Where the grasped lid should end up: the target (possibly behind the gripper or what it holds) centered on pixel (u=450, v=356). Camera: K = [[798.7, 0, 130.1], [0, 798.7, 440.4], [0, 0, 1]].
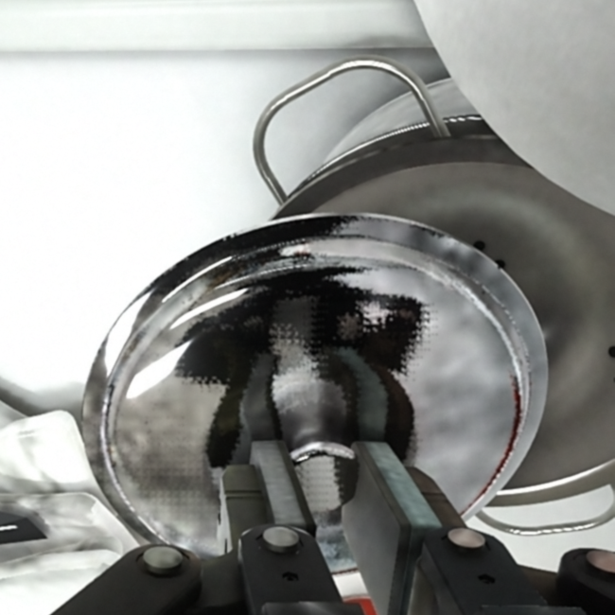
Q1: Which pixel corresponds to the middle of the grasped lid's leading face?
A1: (307, 427)
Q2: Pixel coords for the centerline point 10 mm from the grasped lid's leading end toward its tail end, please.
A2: (314, 456)
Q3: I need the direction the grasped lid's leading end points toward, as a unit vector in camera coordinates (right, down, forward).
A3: [0.02, -0.63, 0.78]
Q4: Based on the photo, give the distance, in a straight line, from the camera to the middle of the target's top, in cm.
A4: 19.0 cm
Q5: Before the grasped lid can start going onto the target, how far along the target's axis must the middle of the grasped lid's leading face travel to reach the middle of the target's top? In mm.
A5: 25.0 mm
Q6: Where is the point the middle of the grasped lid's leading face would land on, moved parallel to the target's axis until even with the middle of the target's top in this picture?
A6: (332, 353)
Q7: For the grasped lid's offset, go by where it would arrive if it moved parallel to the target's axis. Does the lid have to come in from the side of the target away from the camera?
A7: Yes
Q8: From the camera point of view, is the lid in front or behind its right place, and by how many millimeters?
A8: Behind, 6.7 mm
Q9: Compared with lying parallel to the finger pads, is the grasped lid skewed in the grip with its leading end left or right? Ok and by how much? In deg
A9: 0.2° left
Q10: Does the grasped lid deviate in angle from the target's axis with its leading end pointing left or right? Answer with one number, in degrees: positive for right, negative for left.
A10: -20.8
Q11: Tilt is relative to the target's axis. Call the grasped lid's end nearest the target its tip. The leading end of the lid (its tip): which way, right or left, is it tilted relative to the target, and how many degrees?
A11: Left, 20.8°
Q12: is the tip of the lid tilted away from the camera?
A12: yes
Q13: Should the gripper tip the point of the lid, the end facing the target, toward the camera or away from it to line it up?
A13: Toward the camera
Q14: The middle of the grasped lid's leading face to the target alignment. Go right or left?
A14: right
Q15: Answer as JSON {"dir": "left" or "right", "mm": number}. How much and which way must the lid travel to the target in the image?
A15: {"dir": "right", "mm": 24.9}
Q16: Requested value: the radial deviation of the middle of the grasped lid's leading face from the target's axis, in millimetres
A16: 25.8
